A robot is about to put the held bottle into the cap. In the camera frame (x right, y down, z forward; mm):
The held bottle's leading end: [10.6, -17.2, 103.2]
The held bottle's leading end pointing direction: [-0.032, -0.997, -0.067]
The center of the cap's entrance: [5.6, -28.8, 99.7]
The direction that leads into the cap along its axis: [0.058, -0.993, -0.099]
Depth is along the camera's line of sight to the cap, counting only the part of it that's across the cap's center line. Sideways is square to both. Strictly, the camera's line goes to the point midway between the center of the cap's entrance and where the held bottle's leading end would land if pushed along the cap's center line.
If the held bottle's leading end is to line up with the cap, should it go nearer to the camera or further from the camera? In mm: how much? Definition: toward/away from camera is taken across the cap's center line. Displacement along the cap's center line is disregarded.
nearer, 2.8 mm
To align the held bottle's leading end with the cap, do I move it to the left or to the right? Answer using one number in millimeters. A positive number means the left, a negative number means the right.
5.5
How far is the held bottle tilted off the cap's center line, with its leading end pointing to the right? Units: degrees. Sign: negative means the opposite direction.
-5.2
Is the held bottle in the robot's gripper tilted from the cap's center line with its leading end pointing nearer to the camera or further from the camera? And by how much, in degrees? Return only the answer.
further, 1.5°
